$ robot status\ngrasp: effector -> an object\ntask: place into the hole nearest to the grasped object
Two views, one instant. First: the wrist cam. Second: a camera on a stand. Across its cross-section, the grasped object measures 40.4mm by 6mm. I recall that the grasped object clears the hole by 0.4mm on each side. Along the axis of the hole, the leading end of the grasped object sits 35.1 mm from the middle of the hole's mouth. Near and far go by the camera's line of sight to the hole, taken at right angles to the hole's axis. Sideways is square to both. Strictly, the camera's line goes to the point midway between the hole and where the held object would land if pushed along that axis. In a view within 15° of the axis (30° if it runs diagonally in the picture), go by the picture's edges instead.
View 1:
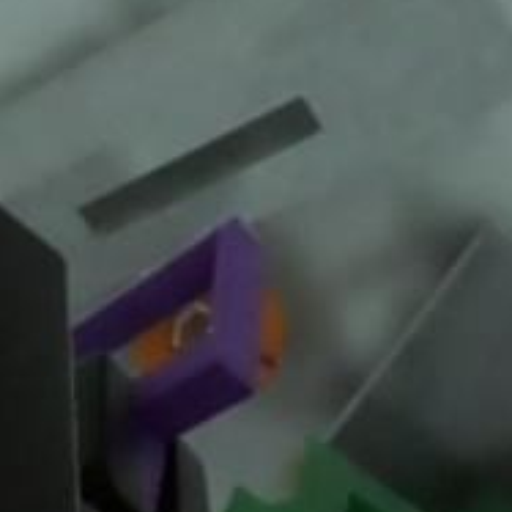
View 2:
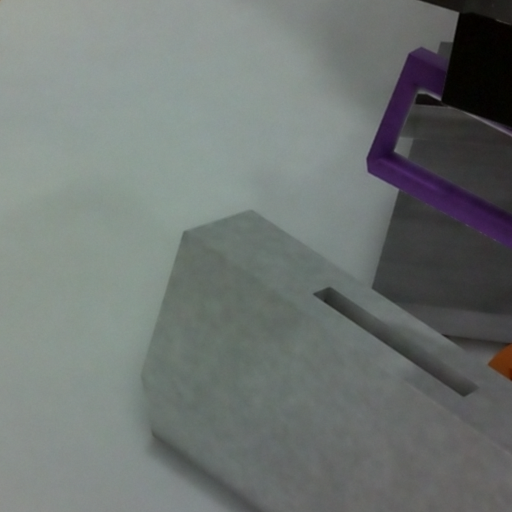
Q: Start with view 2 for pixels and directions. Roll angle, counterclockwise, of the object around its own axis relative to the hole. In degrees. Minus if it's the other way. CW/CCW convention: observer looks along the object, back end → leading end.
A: +11
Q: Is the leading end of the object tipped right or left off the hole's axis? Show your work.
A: Leading end at (454, 214)
20 mm back along its center line: (493, 126)
If it were straight, that would be at (490, 125)
The difference has a component of 3.4 px right
At about 5.35 px/mm, that's 3.4 / 5.35 = 0.6 mm
Its back end leans asin(0.6 / 20) = 2° that way, so its leading end points left
Answer: left
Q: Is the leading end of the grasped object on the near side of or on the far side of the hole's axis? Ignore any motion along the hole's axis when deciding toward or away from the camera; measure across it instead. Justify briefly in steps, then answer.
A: View 2: leading end at (454, 214), hole at (394, 339)
View 1: leading end at (130, 300), hole at (195, 171)
Let g be the gap along the axis, d the offset away from view 2's camera, and s the offset to the right in view 2
s ≈ 1.8 mm
In view 2 it looks 27.4 mm out along the axis: 0.87 g + 0.5 d = 27.4
In view 1 it looks -6.3 mm across the axis (right is positive): 0.88 d - 0.47 s = -6.3
Solving: g = 35.1 mm, d = -6.2 mm
Answer: near side
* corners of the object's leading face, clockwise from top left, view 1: (14, 357), (234, 206), (262, 233), (40, 379)
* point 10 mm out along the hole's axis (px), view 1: (191, 206)
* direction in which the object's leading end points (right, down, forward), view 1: [0.20, -0.56, 0.80]
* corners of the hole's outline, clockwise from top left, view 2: (311, 293), (330, 286), (480, 387), (463, 397)
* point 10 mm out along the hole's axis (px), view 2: (409, 301)
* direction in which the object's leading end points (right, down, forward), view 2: [-0.25, 0.81, 0.53]
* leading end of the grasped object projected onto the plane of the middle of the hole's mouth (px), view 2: (396, 356)
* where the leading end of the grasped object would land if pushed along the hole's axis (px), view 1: (156, 158)
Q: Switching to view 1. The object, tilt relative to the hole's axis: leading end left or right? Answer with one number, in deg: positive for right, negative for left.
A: +1
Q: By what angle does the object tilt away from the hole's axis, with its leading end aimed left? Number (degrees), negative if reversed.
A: -1
